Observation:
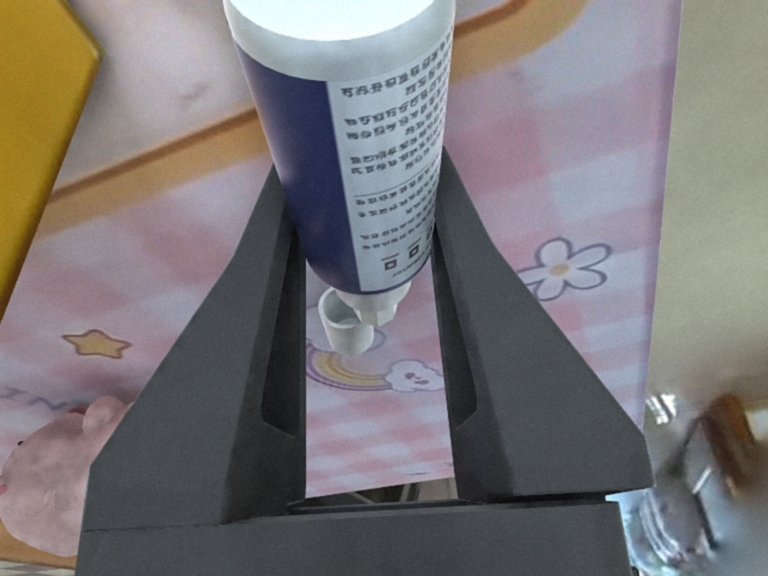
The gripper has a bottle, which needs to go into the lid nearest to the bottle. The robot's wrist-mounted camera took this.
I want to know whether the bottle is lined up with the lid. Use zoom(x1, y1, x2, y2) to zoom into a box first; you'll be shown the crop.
zoom(270, 170, 500, 400)
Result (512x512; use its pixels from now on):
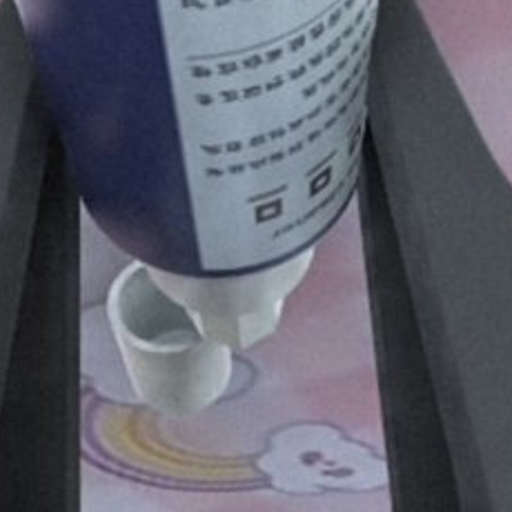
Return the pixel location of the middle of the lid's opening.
(167, 300)
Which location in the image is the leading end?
(235, 303)
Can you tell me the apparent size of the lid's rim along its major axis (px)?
101 px
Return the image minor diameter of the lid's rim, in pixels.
84 px
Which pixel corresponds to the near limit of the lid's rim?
(173, 344)
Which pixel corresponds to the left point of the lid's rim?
(116, 308)
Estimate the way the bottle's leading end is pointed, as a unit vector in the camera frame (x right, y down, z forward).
[0.03, 0.43, 0.90]
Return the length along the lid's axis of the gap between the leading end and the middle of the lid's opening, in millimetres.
10.7 mm
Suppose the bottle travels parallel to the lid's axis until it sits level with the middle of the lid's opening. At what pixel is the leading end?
(239, 341)
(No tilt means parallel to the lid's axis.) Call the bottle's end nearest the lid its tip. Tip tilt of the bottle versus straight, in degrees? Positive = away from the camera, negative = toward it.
+8°
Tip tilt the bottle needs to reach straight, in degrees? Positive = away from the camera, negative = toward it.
-8°
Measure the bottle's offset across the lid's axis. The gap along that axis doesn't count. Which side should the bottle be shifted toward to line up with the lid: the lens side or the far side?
the far side
